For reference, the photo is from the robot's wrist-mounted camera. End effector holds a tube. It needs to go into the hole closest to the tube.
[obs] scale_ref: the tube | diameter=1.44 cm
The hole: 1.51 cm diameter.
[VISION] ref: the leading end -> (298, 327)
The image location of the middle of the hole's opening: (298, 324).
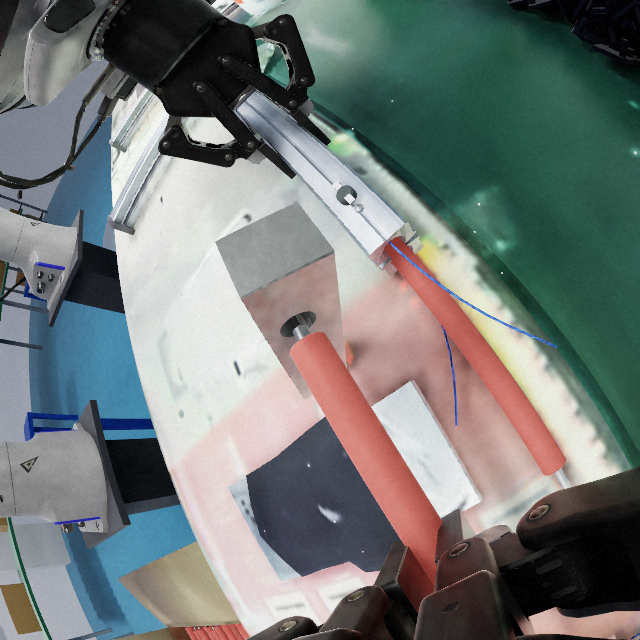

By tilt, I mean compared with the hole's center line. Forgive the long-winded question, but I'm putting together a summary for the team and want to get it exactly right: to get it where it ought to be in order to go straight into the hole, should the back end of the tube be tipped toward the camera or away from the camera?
Toward
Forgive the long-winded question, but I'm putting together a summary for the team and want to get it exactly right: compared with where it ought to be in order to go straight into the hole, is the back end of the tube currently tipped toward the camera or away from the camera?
Away
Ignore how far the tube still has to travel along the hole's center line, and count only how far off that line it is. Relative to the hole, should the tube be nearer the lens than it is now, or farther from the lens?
Farther
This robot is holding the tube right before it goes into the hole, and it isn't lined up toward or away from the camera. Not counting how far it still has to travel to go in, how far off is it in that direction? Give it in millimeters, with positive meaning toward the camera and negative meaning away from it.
+4.4 mm
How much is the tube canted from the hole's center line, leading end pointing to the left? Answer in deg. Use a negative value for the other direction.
1
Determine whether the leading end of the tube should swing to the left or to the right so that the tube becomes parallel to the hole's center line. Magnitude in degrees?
1° right
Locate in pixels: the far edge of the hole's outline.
(302, 332)
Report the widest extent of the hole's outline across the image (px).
40
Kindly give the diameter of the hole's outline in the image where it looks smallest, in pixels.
19
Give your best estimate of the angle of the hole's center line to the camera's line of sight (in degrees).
62
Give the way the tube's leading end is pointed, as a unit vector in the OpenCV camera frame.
[-0.49, -0.79, 0.37]
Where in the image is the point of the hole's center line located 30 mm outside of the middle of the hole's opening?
(337, 392)
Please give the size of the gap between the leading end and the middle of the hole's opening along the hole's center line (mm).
3.4
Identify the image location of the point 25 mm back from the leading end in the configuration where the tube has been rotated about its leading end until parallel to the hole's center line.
(331, 386)
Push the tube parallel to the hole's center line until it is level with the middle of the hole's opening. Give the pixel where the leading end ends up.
(294, 320)
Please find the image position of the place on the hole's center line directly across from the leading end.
(302, 331)
